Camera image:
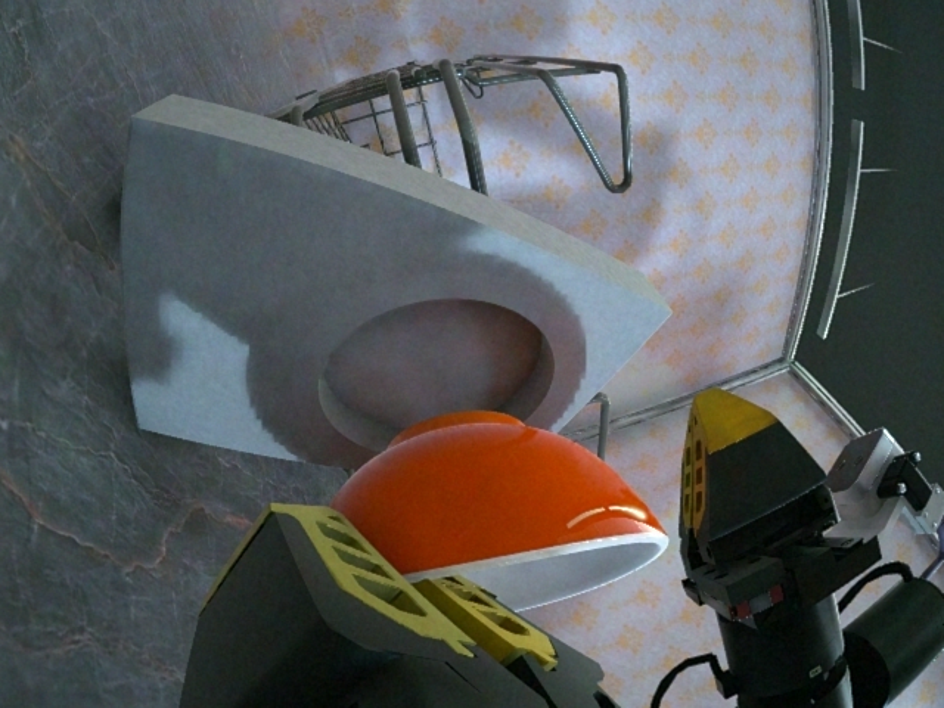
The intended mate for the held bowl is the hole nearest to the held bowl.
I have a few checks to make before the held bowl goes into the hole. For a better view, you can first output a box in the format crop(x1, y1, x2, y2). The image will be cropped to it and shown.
crop(230, 230, 630, 630)
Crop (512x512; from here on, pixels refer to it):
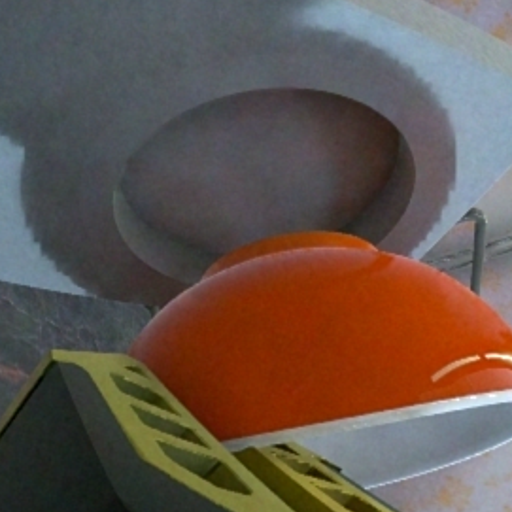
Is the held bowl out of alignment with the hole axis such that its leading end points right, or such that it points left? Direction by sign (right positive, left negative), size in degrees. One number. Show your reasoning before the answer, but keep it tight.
Leading end at [291, 281]
50 mm back along its center line: [323, 450]
If it were straight, that would be at [326, 447]
The difference has a component of 3.3 px left
At about 4.04 px/mm, that's 3.3 / 4.04 = 0.8 mm
Its back end leans asin(0.8 / 50) = 1° that way, so its leading end points right
Answer: +1
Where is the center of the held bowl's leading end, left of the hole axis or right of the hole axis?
Right
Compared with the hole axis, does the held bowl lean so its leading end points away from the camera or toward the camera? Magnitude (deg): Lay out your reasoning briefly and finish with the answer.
Leading end at [291, 281]
50 mm back along its center line: [323, 450]
If it were straight, that would be at [326, 447]
The difference has a component of 2.4 px away from the camera
At about 0.87 px/mm, that's 2.4 / 0.87 = 2.8 mm
Its back end leans asin(2.8 / 50) = 3° that way, so its leading end points toward the camera
Answer: Toward, 3°
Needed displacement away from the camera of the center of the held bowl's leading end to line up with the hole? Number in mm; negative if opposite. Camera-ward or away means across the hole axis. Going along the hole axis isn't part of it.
-18.3
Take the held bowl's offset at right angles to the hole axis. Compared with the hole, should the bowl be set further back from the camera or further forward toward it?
Further forward
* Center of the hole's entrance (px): [268, 210]
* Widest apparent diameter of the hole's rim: 304 px
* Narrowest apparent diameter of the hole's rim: 198 px
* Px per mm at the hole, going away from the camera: 2.3
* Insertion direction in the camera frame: [-0.19, -0.70, 0.69]
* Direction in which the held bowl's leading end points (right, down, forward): [-0.17, -0.74, 0.65]
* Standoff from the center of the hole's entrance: 12.9 mm
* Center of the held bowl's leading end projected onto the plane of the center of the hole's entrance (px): [284, 245]
